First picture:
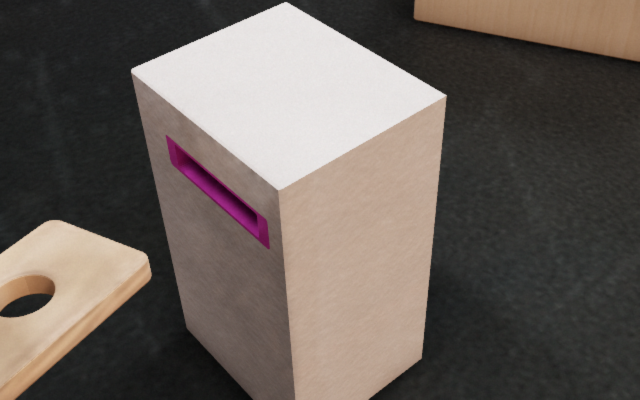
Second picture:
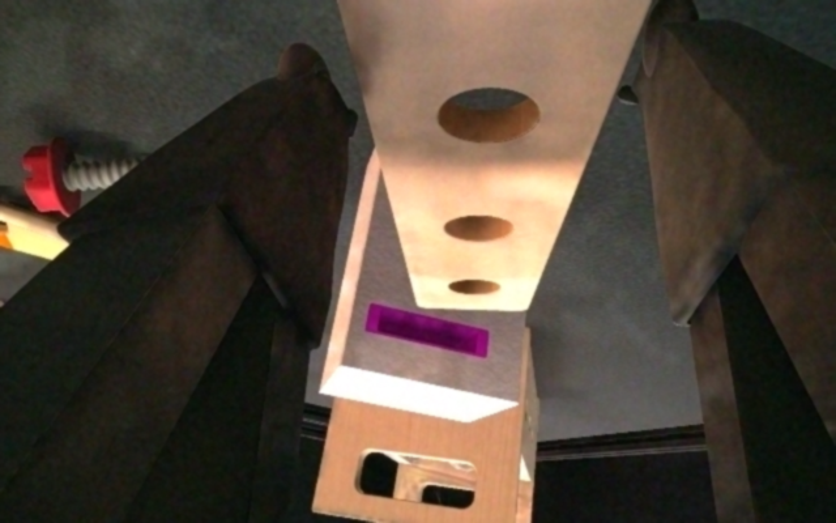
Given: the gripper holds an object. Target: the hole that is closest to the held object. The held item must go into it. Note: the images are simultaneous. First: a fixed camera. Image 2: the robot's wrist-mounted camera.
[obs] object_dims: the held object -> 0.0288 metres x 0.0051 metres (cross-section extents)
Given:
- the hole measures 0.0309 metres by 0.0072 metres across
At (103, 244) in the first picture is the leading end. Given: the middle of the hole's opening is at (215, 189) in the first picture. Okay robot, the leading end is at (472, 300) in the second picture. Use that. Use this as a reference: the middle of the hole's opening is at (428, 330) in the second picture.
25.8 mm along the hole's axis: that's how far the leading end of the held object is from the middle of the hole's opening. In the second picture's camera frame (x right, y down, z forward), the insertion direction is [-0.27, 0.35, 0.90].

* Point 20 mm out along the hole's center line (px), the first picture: (135, 233)
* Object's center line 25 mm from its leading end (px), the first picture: (10, 318)
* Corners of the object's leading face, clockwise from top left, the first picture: (53, 216), (152, 253), (156, 273), (58, 235)
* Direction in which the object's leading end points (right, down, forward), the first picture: [0.51, -0.51, 0.69]
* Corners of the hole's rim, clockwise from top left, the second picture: (381, 308), (478, 330), (475, 353), (377, 331)
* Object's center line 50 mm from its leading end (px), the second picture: (477, 231)
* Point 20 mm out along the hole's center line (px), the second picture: (449, 312)
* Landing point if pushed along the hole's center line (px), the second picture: (442, 326)
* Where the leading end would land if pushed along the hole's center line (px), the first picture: (206, 189)

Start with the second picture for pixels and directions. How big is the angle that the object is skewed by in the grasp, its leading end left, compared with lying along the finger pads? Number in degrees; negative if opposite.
6.0

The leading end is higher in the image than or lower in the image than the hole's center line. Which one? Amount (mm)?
Higher, 2 mm

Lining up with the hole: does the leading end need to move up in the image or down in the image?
Down

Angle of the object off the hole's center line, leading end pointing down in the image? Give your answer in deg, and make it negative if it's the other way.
-2.9

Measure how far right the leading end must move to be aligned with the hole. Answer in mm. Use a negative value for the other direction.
-4

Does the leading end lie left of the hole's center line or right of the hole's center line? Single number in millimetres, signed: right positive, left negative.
4

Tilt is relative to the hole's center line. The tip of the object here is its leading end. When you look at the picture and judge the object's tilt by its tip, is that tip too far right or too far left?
The tip is too far right.

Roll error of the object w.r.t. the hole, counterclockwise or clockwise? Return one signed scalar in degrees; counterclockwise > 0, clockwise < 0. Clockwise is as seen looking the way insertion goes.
6.4

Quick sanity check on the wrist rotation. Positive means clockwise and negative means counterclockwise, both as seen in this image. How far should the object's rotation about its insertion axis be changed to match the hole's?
6.4°

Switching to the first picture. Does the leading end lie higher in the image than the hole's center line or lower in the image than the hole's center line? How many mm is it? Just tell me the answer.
Higher, 1 mm

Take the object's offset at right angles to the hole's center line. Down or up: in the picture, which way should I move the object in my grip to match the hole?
down

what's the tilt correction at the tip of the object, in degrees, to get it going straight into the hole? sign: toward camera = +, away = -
+17.5°
